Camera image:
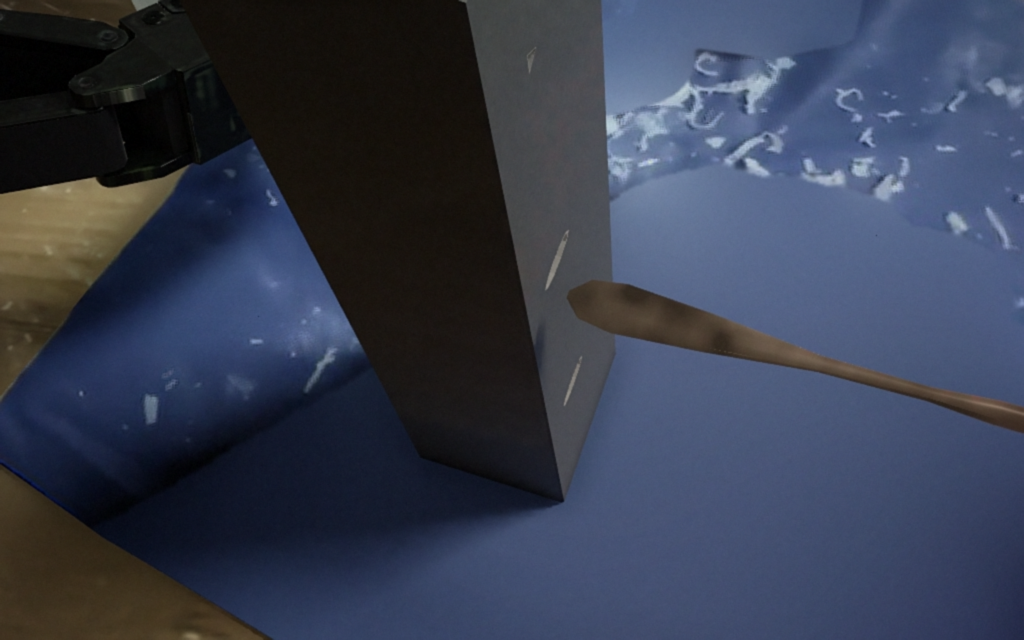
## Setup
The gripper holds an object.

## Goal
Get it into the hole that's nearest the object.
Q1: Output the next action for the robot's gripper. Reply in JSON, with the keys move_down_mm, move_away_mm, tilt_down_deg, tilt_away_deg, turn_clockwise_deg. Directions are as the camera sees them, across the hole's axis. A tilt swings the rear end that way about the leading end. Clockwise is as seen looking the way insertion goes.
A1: {"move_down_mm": -5.2, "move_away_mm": 5.9, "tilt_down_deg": 0, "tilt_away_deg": 1, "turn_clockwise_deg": 0}
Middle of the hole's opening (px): (557, 259)
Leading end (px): (568, 294)
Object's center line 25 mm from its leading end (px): (713, 334)
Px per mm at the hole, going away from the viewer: 1.2
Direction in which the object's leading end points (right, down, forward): [-0.93, -0.26, 0.25]
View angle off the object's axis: 78°
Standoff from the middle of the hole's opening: 5 mm
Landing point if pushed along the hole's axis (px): (542, 287)
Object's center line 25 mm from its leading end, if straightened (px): (714, 333)
